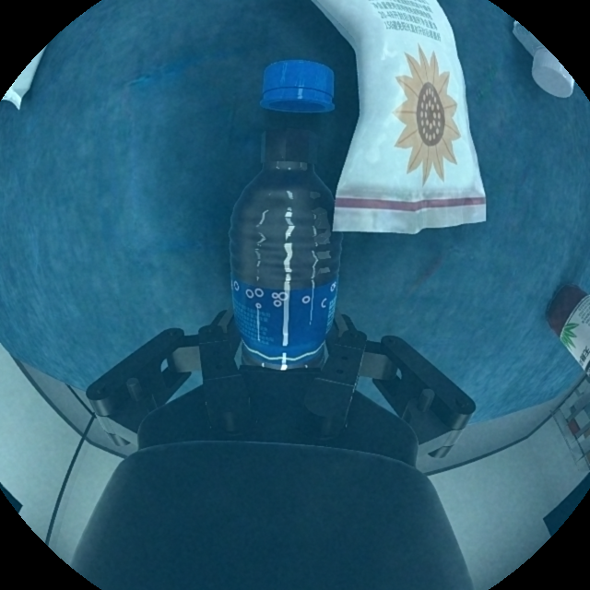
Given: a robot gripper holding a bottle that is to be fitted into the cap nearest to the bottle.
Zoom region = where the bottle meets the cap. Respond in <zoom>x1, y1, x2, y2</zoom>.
<zoom>140, 0, 420, 280</zoom>
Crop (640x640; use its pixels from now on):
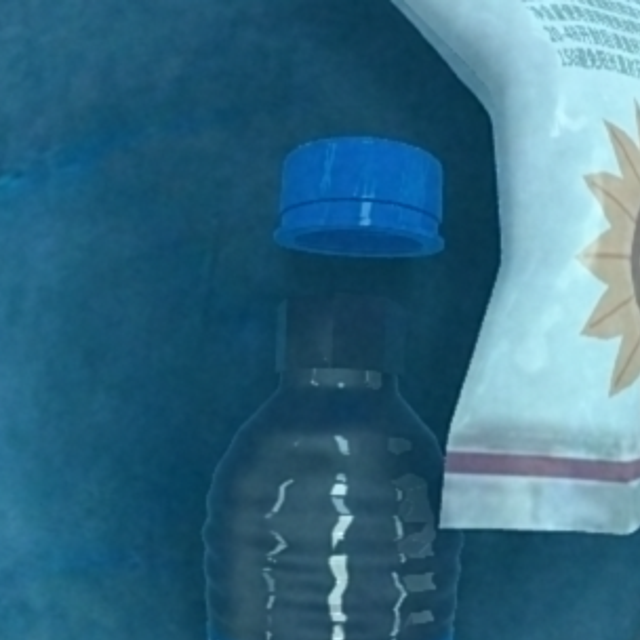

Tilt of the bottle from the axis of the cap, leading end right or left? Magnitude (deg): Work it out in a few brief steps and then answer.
Leading end at (341, 306)
50 mm back along its center line: (332, 537)
If it were straight, that would be at (331, 530)
The difference has a component of 2.3 px right
At about 4.54 px/mm, that's 2.3 / 4.54 = 0.5 mm
Its rear end leans asin(0.5 / 50) = 1° that way, so its leading end points left
=> left, 1 deg

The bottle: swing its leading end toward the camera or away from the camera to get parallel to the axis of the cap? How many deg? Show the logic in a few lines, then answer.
Leading end at (341, 306)
50 mm back along its center line: (332, 537)
If it were straight, that would be at (331, 530)
The difference has a component of 8.5 px toward the camera
At about 1.43 px/mm, that's 8.5 / 1.43 = 5.9 mm
Its rear end leans asin(5.9 / 50) = 7° that way, so its leading end points away from the camera
=> toward, 7 deg

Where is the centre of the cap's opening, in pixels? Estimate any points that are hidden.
(358, 242)

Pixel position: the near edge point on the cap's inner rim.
(360, 229)

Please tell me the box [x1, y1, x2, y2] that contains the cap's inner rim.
[293, 229, 423, 254]

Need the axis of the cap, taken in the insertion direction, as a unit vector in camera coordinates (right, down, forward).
[0.05, -0.84, -0.54]

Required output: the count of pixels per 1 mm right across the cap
5.2

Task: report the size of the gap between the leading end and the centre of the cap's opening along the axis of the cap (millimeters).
13.2 mm

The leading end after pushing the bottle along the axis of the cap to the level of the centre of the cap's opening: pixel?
(345, 246)
